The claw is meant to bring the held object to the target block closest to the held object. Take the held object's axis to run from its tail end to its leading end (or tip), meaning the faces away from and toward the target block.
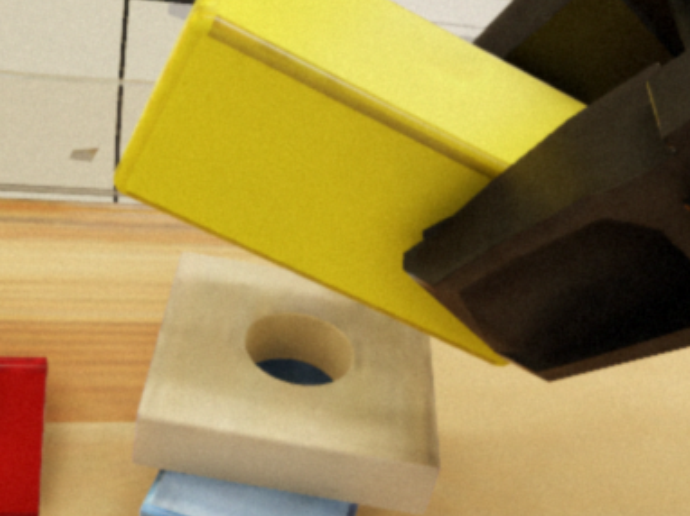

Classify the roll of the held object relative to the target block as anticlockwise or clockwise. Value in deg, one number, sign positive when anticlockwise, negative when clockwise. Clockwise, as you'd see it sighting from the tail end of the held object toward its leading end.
-1
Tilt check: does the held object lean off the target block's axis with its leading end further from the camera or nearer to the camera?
Further
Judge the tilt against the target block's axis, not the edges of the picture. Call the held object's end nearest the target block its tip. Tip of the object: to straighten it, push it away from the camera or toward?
Toward
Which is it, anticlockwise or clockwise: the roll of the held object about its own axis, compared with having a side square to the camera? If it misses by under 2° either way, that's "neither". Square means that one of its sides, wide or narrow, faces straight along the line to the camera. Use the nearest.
Anticlockwise
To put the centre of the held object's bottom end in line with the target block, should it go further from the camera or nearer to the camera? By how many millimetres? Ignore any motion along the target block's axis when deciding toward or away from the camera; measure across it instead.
0.3 mm further
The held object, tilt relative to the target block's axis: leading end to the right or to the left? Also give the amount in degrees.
18° left
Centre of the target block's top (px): [298, 346]
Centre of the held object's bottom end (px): [325, 223]
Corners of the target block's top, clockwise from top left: [180, 248], [429, 291], [443, 468], [131, 416]
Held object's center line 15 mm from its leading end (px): [376, 149]
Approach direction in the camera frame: [-0.17, 0.81, 0.55]
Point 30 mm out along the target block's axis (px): [333, 185]
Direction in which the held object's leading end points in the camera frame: [-0.45, 0.65, 0.62]
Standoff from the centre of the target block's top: 23.7 mm
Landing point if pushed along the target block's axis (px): [297, 348]
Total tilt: 19°
